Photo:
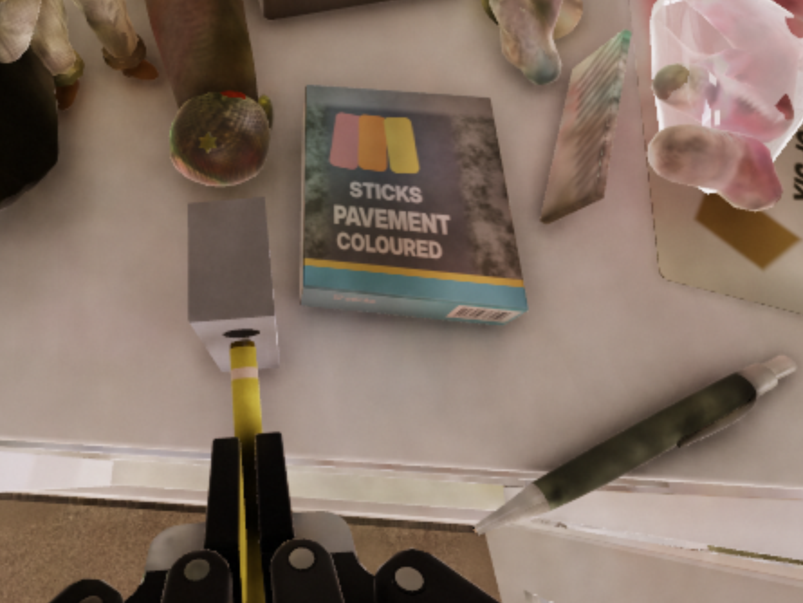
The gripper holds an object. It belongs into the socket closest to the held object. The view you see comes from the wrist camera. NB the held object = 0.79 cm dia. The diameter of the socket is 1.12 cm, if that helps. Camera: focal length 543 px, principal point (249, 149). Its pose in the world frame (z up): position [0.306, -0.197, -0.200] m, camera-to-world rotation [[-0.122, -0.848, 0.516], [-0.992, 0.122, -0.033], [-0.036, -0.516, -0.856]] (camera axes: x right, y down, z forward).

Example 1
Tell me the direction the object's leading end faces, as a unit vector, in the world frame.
[1.00, -0.05, 0.00]

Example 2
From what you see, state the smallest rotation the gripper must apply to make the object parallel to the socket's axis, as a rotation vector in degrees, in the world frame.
[0, 0, -1]

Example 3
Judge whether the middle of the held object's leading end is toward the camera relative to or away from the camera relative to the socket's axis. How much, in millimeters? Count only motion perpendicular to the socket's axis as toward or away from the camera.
Hard to tell from this view: probably between 3 mm toward and 7 mm away. I'd look again from closer, or from another side.

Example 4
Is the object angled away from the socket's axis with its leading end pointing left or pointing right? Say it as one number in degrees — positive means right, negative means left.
-1

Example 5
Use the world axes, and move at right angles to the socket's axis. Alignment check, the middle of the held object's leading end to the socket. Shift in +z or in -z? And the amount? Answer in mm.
Hard to tell from this view: somewhere between 3 mm -z and 8 mm +z. I'd look again from closer, or from another side.

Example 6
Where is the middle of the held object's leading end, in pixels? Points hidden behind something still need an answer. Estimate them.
(242, 342)

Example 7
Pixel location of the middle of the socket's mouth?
(241, 333)

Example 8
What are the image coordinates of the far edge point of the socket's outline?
(241, 337)

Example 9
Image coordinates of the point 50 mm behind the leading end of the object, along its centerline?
(256, 548)

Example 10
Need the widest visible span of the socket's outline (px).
37 px

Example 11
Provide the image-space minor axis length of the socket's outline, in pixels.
9 px

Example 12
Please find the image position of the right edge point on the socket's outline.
(260, 332)

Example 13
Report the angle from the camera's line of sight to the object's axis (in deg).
78°

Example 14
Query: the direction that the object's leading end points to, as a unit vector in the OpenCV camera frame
[-0.08, -0.85, 0.52]

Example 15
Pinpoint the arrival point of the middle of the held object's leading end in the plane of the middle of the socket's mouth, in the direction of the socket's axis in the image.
(241, 335)

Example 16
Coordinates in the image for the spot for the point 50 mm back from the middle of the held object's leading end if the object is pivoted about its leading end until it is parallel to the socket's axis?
(253, 548)

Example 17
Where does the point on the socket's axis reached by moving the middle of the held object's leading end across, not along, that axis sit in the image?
(241, 340)
